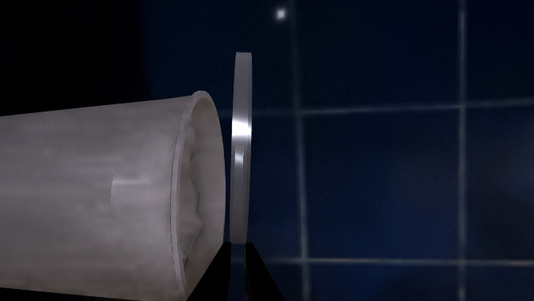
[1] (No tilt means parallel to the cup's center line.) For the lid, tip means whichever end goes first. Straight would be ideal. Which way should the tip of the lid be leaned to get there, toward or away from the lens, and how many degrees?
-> Away from the lens, 6.5°
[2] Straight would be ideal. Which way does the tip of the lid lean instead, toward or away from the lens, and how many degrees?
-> Toward the lens, 6.5°
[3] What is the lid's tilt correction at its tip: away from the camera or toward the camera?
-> The tip needs 6.5° away from the camera.
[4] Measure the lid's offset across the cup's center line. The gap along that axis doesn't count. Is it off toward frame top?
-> Yes
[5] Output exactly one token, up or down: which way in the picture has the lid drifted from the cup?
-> up
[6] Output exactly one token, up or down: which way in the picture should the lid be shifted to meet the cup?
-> down
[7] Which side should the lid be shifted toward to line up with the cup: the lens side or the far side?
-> the lens side
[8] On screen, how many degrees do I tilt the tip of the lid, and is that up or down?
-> 2.8°, down
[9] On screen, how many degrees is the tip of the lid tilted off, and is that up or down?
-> 2.8°, up
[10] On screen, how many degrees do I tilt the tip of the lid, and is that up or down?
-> 2.8°, down
